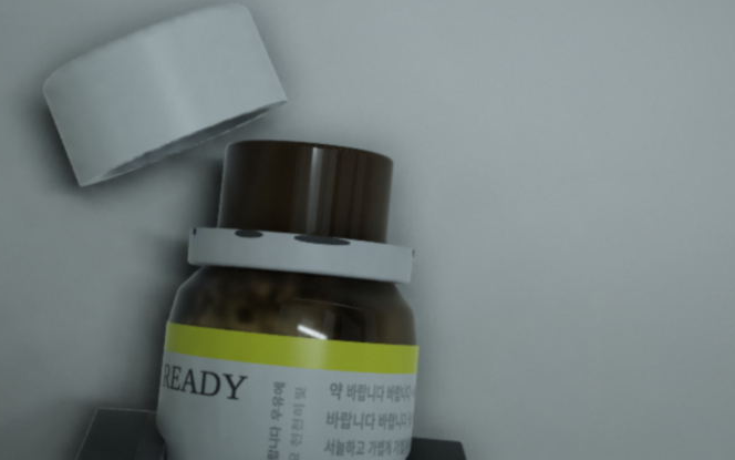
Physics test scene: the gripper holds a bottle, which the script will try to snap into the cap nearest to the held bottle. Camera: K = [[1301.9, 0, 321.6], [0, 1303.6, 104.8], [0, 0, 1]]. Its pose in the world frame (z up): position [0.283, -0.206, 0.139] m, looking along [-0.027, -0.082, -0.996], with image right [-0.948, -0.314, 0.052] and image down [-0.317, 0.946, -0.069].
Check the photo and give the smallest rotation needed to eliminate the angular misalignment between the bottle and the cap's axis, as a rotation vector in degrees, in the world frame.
[-3, -3, 28]
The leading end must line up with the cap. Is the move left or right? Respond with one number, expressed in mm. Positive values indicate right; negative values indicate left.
-10.9
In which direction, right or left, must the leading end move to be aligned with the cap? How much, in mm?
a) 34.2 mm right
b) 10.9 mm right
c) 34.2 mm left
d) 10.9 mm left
d
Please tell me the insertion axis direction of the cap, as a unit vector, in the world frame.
[0.66, -0.76, 0.00]
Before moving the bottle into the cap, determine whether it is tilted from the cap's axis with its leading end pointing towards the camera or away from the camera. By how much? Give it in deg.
5° away
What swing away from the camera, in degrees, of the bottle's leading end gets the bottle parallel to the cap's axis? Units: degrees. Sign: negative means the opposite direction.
-5
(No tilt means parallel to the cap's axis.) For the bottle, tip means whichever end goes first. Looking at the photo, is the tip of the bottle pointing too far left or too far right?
It's pointing too far right.
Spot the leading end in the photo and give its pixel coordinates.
(310, 151)
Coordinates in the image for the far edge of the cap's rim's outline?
(190, 146)
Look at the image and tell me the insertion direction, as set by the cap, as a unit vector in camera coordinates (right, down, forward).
[-0.38, -0.92, 0.04]
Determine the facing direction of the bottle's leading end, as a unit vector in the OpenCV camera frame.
[0.09, -0.98, 0.15]
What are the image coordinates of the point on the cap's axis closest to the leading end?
(206, 195)
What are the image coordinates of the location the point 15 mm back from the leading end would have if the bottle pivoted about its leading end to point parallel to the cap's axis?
(369, 295)
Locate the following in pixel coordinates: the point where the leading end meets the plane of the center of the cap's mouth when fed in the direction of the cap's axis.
(288, 100)
